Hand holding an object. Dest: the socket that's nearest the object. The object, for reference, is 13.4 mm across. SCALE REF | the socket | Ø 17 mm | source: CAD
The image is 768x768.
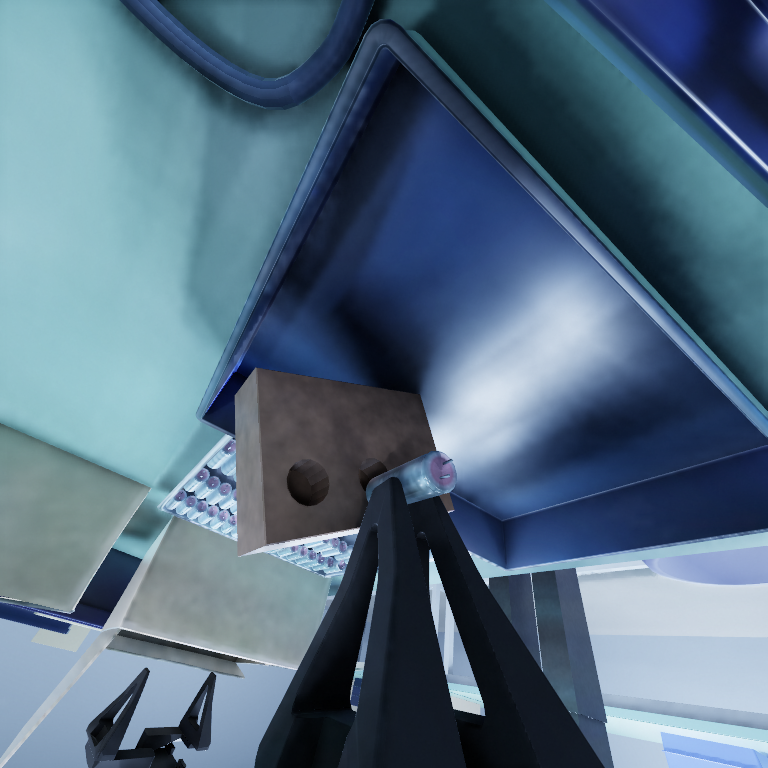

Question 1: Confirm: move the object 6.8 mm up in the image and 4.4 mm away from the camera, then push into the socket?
Not yet. Tilt the object's back end 10 deg away from the camera, pivoting on its leading end. Then make that move, and push it straight in.
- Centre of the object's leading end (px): [379, 493]
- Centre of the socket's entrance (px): [375, 477]
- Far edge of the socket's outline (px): [388, 471]
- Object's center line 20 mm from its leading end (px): [406, 483]
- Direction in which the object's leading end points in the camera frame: [-0.50, 0.43, 0.75]
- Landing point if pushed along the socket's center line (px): [373, 496]
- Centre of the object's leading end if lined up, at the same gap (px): [380, 474]
